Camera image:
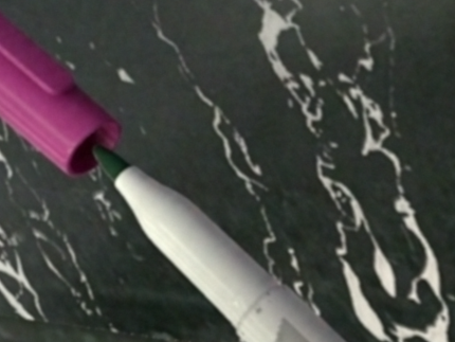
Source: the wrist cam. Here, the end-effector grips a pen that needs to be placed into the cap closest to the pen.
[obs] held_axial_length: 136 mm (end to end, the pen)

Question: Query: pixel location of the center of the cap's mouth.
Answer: (94, 148)
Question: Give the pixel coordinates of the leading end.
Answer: (95, 146)
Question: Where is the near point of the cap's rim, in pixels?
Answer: (83, 139)
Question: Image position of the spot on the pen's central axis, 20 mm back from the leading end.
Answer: (186, 235)
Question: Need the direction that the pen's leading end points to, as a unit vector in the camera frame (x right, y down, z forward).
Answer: [-0.73, -0.66, 0.17]
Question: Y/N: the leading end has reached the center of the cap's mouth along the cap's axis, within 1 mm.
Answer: Yes
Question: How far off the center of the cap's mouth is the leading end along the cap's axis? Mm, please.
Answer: 0.2 mm
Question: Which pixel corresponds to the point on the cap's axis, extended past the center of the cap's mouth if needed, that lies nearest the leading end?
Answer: (95, 149)
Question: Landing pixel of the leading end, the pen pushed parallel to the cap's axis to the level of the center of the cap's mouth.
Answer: (94, 145)
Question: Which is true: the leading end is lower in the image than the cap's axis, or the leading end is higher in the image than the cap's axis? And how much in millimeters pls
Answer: 0.3 mm higher
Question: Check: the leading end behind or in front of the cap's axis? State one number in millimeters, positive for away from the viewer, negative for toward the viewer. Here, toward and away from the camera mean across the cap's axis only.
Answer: -1.0
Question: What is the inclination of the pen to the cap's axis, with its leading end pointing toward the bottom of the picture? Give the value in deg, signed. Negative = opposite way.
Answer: -3
